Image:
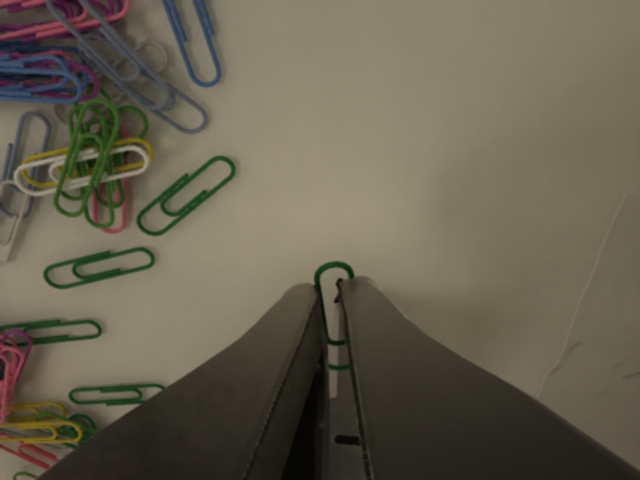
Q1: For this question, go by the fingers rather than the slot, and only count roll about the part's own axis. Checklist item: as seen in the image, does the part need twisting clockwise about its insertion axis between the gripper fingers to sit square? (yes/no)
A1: Yes
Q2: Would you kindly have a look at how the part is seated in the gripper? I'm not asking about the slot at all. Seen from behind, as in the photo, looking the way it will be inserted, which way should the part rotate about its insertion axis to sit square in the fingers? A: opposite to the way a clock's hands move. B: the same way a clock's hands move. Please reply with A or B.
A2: B
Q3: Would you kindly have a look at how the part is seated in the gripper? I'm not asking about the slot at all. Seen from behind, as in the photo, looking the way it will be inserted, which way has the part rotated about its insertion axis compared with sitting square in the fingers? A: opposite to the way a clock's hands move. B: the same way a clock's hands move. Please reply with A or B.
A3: A
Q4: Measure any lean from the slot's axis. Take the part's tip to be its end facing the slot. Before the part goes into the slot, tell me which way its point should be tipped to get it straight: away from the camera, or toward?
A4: Toward
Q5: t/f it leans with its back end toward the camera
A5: true
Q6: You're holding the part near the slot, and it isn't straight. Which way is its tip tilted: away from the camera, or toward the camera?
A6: away
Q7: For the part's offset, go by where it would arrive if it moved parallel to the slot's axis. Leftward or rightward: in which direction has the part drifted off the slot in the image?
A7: Leftward
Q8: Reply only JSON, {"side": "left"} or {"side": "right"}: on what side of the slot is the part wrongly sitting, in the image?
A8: {"side": "left"}
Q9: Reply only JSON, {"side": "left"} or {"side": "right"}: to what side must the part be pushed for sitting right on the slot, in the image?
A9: {"side": "right"}
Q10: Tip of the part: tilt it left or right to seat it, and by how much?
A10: Left by 11°
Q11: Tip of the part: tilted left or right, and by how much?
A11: Right by 11°
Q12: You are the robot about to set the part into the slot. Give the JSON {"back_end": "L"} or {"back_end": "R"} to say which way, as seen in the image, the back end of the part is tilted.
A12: {"back_end": "L"}
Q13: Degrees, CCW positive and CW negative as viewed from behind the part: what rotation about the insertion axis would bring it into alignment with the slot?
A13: -8°
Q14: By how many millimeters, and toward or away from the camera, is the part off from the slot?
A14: 6.3 mm away from the camera.
